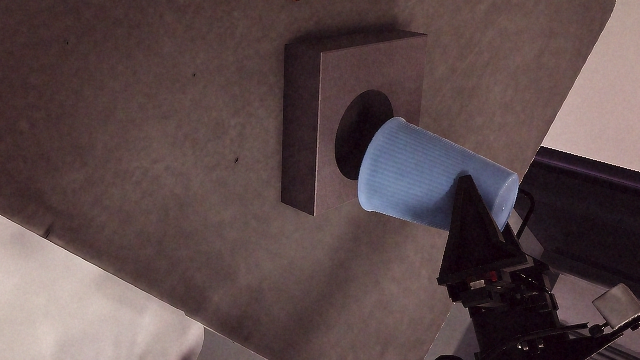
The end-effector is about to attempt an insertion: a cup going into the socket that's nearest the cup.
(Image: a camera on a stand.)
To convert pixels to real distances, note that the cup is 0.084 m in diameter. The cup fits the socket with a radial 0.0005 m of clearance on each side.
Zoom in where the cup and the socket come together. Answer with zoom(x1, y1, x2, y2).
zoom(220, 10, 570, 360)
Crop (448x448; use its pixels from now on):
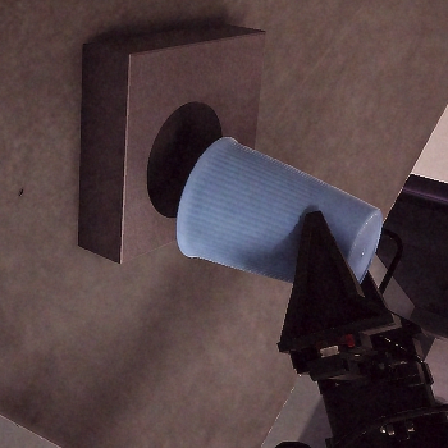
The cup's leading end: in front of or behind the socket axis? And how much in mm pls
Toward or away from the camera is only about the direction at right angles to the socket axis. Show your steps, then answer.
Leading end at (209, 197), socket at (186, 160)
Gap along the axis ≈ 40.4 mm
Pushed straight in, it lands at (163, 181)
Its miss has a component of 15.2 px toward the viewer
Scale that way ≈ 0.84 px/mm
Offset = 15.2 / 0.84 = 18.1 mm
Final answer: In front, 18.1 mm
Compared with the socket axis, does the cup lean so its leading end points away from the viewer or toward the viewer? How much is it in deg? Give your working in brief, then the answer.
If it were straight, the cup would be seen about 57° from end-on
It's seen about 65° from end-on
Its rear end leans 65 - 57 = 8° away from the viewer, so its leading end points toward the viewer
Final answer: Toward, 8 degrees
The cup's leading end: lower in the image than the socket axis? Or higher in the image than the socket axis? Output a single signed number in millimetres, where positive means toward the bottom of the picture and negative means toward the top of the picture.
+19.1
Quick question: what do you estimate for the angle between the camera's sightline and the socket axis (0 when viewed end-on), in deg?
54 degrees
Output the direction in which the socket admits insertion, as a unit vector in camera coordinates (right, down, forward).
[-0.73, -0.28, 0.62]
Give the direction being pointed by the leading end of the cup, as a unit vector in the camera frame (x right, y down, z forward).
[-0.81, -0.33, 0.49]
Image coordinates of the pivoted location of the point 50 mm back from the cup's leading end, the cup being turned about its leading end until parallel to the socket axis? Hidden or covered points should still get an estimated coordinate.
(272, 218)
